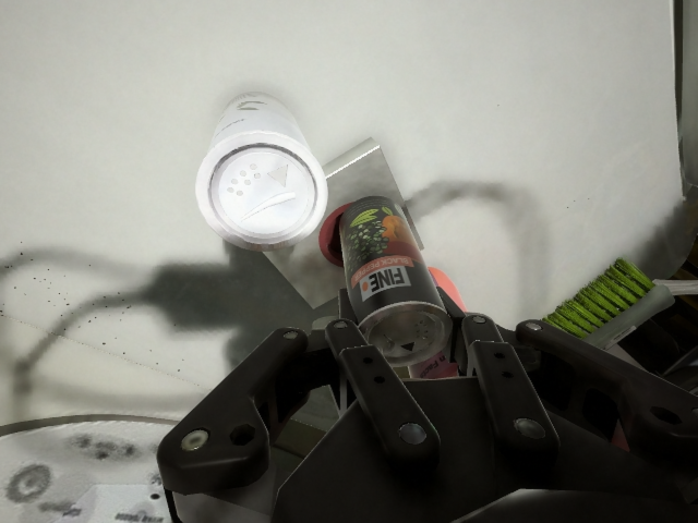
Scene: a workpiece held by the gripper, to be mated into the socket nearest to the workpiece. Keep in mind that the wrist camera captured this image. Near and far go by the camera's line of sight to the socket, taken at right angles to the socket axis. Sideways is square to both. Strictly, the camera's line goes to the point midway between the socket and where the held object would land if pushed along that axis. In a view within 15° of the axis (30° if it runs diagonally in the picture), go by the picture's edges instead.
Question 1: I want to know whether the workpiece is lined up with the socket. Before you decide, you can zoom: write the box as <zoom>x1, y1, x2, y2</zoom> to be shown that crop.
<zoom>240, 140, 540, 440</zoom>
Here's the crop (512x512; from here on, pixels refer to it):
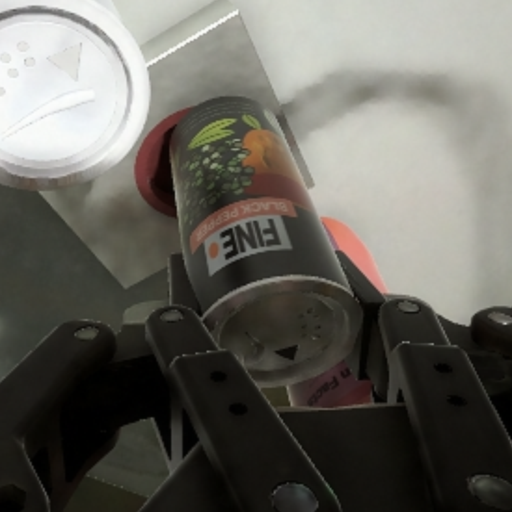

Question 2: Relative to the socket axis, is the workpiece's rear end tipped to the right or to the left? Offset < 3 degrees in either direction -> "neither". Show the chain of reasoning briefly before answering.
Leading end at (225, 146)
50 mm back along its center line: (250, 238)
If it were straight, that would be at (273, 228)
The difference has a component of 24.3 px to the left
At about 3.4 px/mm, that's 24.3 / 3.4 = 7.1 mm
Its rear end leans asin(7.1 / 50) = 8° that way, so its leading end points to the right
=> Left

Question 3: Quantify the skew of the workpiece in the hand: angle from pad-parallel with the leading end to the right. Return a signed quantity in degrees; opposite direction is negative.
-3

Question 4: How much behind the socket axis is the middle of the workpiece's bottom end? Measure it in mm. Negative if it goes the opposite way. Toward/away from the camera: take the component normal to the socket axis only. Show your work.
Leading end at (225, 146), socket at (200, 165)
Gap along the axis ≈ 4.6 mm
Pushed straight in, it lands at (222, 140)
Its miss has a component of 12.8 px toward the viewer
Scale that way ≈ 2.21 px/mm
Offset = 12.8 / 2.21 = 5.8 mm
=> -5.8

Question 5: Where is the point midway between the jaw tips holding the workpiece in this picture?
(255, 278)

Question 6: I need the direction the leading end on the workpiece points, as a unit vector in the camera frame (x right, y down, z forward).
[-0.09, -0.63, 0.77]

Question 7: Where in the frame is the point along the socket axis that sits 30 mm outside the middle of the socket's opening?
(222, 211)
